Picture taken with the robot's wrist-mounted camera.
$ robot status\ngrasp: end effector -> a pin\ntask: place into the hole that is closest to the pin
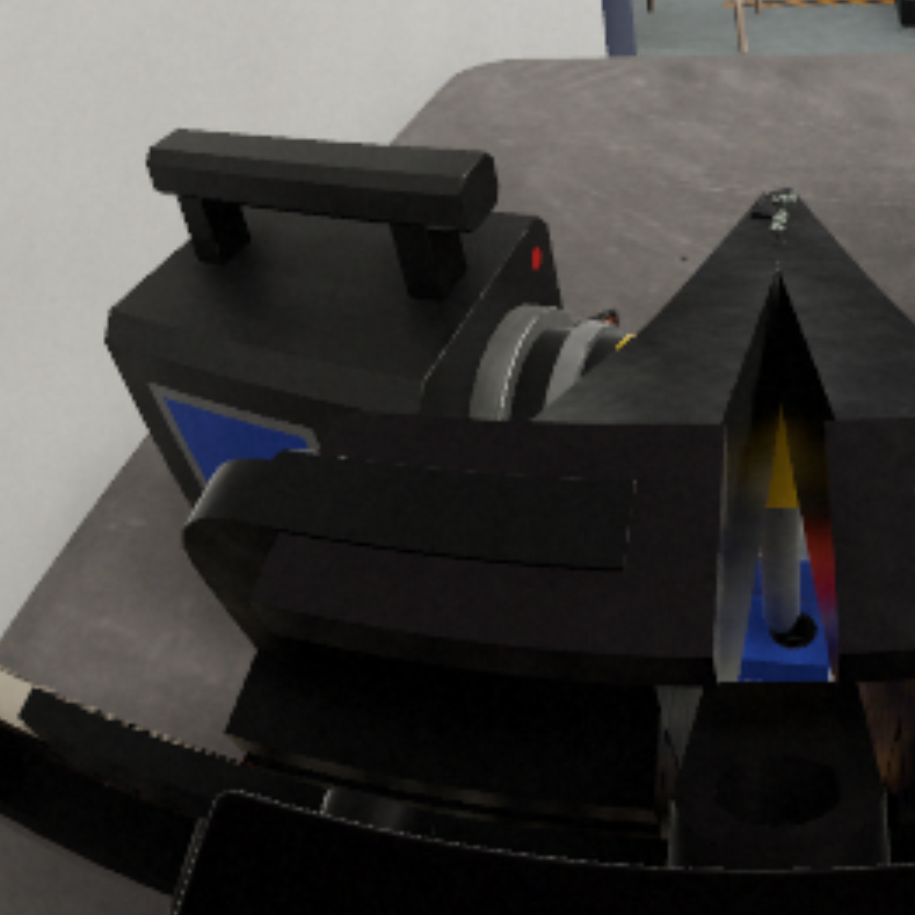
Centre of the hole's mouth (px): [793, 630]
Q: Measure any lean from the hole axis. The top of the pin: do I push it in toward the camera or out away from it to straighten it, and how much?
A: Out away from the camera, 3.8 degrees
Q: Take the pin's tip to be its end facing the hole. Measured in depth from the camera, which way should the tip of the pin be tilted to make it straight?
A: Toward the camera
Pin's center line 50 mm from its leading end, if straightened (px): [773, 462]
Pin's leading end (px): [781, 625]
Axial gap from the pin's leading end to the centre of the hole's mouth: 1.0 mm
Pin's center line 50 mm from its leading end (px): [778, 477]
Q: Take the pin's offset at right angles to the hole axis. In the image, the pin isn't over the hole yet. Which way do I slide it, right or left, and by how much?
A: Right, 2.4 mm
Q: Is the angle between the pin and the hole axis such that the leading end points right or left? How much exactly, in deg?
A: Left, 0.8°
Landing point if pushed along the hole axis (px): [781, 627]
